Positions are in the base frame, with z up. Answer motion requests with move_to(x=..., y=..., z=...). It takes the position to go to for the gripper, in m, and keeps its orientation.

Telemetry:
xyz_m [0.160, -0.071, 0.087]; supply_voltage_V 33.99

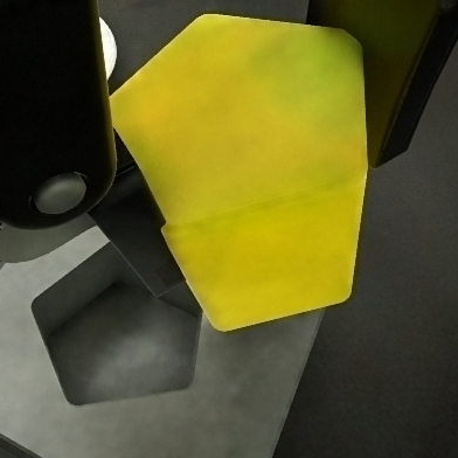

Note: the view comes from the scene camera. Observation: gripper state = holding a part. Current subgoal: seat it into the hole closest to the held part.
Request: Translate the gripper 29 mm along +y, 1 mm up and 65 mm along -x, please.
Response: move_to(x=0.095, y=-0.042, z=0.088)
